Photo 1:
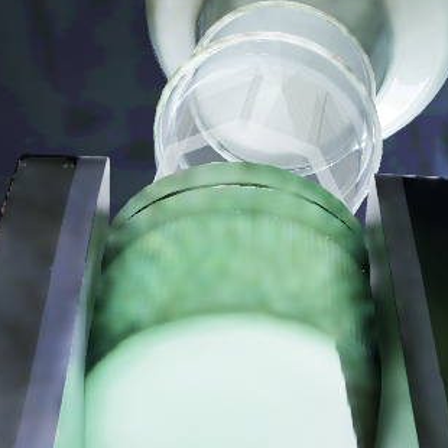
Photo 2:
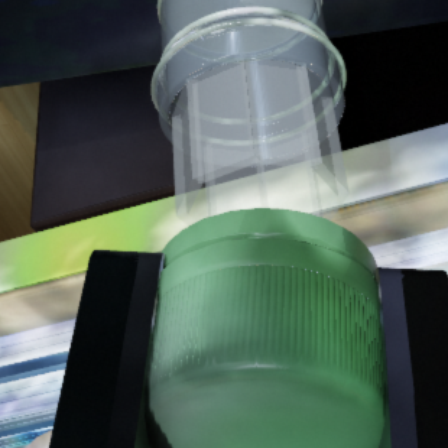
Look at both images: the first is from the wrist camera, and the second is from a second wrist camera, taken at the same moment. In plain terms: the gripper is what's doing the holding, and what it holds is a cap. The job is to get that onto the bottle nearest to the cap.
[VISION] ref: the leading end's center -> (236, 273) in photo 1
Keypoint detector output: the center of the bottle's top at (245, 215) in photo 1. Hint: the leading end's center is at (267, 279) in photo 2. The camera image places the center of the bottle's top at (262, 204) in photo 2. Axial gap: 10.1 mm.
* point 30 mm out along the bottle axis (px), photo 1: (194, 400)
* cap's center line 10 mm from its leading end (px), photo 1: (233, 351)
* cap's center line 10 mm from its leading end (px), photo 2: (265, 358)
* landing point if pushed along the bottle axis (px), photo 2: (258, 202)
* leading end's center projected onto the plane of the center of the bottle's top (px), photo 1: (250, 221)

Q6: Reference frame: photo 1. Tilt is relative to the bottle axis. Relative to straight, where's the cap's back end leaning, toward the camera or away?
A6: It's leaning away from the camera.

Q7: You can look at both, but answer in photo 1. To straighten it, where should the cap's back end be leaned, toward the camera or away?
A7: It should be leaned toward the camera.

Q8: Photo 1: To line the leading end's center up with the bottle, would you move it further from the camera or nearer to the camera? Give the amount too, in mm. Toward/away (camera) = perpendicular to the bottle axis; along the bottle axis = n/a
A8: 0.5 mm nearer

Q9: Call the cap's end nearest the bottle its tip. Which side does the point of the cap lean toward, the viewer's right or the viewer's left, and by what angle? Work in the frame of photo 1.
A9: The viewer's left, 9°

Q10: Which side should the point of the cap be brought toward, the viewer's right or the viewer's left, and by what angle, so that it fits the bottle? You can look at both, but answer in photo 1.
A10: The viewer's right, 9°
